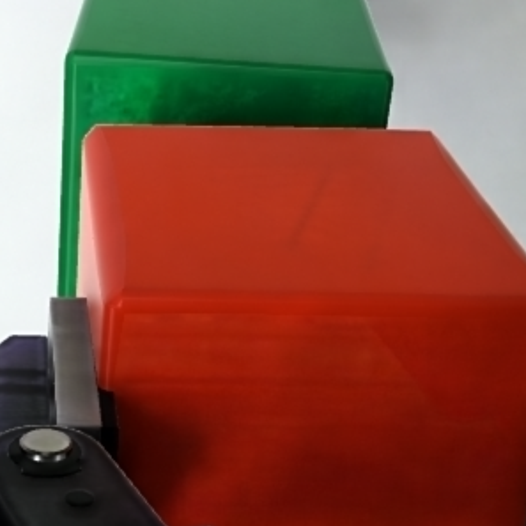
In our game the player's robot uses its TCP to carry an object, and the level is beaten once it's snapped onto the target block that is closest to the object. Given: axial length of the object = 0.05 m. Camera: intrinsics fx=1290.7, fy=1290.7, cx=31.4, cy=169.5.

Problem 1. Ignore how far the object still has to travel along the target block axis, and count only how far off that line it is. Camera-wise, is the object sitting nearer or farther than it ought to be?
farther
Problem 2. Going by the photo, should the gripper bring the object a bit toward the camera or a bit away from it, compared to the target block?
A bit toward the camera, 3.5 mm.
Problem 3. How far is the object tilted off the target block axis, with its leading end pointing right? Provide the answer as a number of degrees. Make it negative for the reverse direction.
-8
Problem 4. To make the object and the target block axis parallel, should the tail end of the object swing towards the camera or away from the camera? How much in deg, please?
Away, 1°
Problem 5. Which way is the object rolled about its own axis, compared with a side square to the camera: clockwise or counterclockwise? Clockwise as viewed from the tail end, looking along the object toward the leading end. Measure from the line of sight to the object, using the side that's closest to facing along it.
Clockwise
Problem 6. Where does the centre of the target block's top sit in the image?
[215, 212]
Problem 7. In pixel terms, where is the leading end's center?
[246, 281]
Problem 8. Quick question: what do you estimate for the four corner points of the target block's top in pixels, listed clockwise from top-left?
[65, 51], [397, 73], [354, 360], [55, 334]
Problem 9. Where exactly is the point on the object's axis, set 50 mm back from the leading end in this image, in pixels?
[320, 495]
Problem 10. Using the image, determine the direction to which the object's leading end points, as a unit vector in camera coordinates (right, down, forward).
[-0.01, -0.39, 0.92]
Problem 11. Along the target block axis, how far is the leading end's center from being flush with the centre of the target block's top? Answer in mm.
16.1 mm
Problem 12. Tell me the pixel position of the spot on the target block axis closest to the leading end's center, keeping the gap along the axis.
[215, 260]
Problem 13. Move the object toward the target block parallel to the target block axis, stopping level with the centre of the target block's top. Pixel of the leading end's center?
[244, 231]
